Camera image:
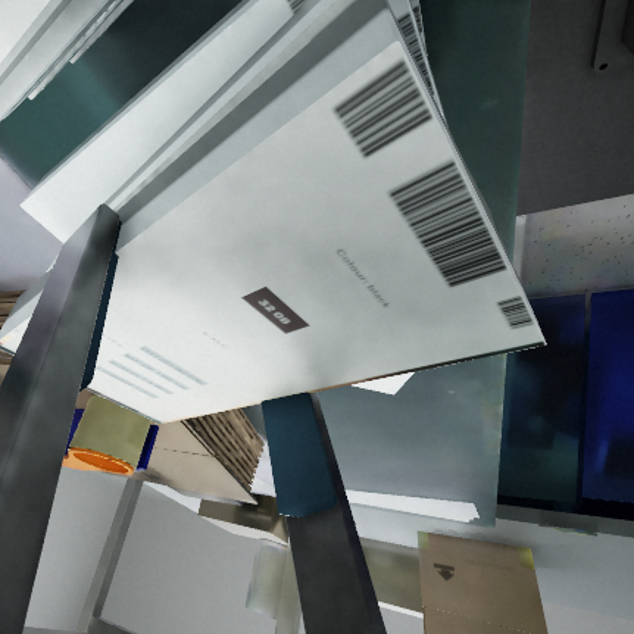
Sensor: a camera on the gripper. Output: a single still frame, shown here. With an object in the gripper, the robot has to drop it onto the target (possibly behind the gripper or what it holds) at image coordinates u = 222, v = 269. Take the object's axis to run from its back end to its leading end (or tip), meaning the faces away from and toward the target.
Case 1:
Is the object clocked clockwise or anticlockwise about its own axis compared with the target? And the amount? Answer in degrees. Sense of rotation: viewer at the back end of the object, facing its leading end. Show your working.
Across its leading end, its midline runs from (119, 208) to (288, 344)
Matched to the target, that would run from (116, 211) to (291, 343)
So it's rolled about 2° clockwise
Final answer: Clockwise, 2°

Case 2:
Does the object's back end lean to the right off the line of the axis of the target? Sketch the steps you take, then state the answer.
Leading end at (218, 287)
20 mm back along its center line: (210, 334)
If it were straight, that would be at (204, 333)
The difference has a component of 5.7 px to the right
At about 3.06 px/mm, that's 5.7 / 3.06 = 1.9 mm
Its back end leans asin(1.9 / 20) = 5° that way, so its leading end points to the left
Final answer: Yes

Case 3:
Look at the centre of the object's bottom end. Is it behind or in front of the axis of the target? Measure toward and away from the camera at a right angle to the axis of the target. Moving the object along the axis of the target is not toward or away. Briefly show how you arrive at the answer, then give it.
Leading end at (218, 287), target at (222, 269)
Gap along the axis ≈ 12.7 mm
Pushed straight on, it lands at (225, 262)
Its miss has a component of 7.6 px toward the viewer
Scale that way ≈ 1.79 px/mm
Offset = 7.6 / 1.79 = 4.2 mm
Final answer: In front

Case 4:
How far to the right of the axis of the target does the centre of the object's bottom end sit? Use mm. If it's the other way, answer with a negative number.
0.2

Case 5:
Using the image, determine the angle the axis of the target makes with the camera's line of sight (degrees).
48°
